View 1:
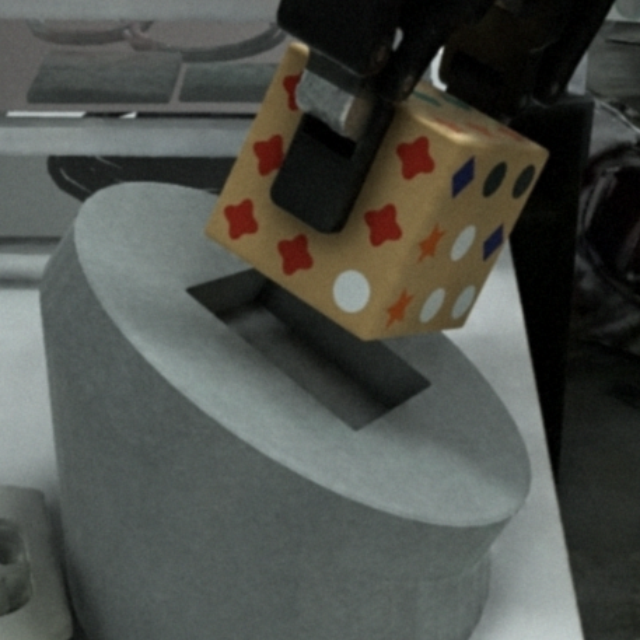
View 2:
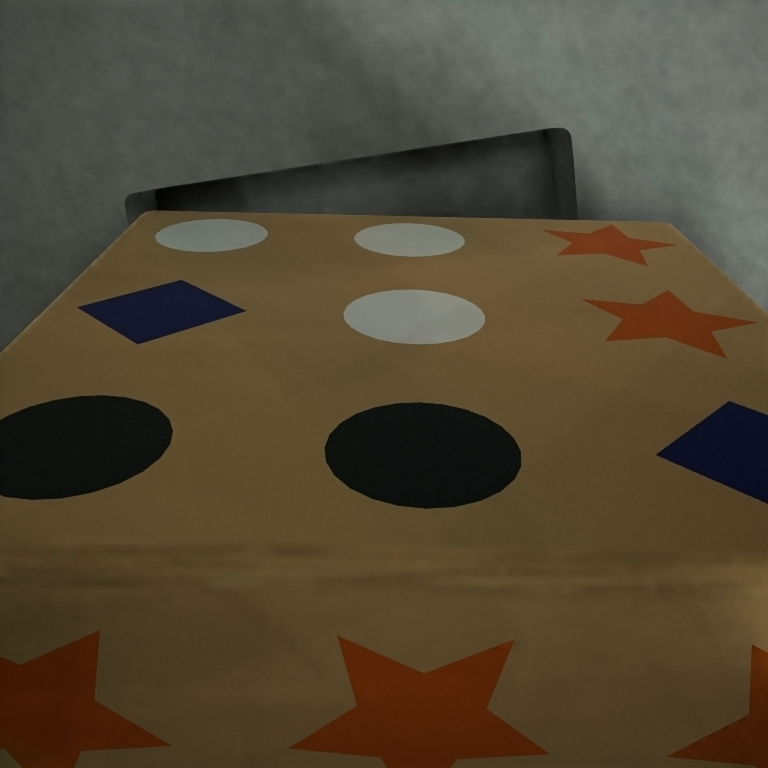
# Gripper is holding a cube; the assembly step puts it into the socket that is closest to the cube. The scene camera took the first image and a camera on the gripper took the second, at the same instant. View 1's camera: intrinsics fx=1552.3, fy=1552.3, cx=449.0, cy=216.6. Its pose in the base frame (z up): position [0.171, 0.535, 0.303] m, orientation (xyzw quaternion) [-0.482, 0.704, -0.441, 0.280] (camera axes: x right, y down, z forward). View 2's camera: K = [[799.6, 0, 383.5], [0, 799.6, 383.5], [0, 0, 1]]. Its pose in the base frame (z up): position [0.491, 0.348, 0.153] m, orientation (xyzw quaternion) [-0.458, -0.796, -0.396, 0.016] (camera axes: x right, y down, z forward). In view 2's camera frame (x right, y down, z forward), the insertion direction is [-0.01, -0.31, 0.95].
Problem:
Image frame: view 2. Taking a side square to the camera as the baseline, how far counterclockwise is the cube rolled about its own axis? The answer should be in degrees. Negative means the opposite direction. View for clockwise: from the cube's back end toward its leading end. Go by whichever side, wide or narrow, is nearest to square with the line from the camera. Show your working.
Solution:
Across its leading end, its midline runs from (168, 435) to (630, 445)
Square to the camera, that would run from (170, 443) to (632, 437)
So it's rolled about 2° clockwise
=> -2

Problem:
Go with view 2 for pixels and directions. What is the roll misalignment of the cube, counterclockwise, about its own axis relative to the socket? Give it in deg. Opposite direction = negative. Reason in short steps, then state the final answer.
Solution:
Across its leading end, its midline runs from (168, 435) to (630, 445)
Matched to the socket, that would run from (175, 467) to (633, 412)
So it's rolled about 10° clockwise
=> -10

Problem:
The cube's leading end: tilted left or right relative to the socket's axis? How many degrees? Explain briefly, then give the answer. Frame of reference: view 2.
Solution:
Leading end at (399, 440)
30 mm back along its center line: (402, 612)
If it were straight, that would be at (408, 568)
The difference has a component of 6.4 px left
At about 11.07 px/mm, that's 6.4 / 11.07 = 0.6 mm
Its back end leans asin(0.6 / 30) = 1° that way, so its leading end points right
=> 1° right

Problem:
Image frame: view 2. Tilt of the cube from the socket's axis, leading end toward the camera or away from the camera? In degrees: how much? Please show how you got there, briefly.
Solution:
Leading end at (399, 440)
30 mm back along its center line: (402, 612)
If it were straight, that would be at (408, 568)
The difference has a component of 46.2 px away from the camera
At about 9.62 px/mm, that's 46.2 / 9.62 = 4.8 mm
Its back end leans asin(4.8 / 30) = 9° that way, so its leading end points toward the camera
=> 9° toward

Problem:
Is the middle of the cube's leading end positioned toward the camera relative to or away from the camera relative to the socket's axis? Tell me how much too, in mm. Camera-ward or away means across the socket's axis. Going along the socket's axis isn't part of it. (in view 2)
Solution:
3.0 mm away

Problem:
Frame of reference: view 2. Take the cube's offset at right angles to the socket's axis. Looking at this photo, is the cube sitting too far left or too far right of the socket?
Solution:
It's sitting too far right.

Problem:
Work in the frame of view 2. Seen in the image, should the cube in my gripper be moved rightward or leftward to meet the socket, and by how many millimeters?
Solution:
Leftward, 2.7 mm
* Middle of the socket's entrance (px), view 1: (314, 339)
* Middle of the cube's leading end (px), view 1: (336, 283)
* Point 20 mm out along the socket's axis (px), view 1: (352, 284)
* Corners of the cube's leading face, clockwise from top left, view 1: (200, 234), (312, 233), (463, 330), (364, 343)
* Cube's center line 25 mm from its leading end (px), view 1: (373, 204)
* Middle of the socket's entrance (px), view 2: (377, 374)
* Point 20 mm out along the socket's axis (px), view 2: (377, 424)
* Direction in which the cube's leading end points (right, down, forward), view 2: [0.01, -0.46, 0.89]
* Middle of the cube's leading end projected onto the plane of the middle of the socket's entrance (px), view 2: (396, 393)
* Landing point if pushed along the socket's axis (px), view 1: (302, 333)
